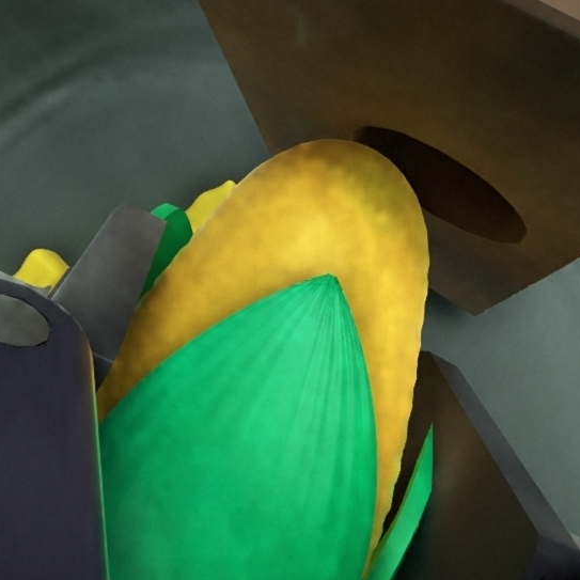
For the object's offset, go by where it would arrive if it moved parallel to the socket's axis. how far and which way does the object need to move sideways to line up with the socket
11.1 mm right
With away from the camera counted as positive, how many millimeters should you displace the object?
0.9 mm
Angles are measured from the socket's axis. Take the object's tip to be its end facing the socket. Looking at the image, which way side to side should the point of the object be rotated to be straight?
Right
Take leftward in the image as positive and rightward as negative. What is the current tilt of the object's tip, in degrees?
12°
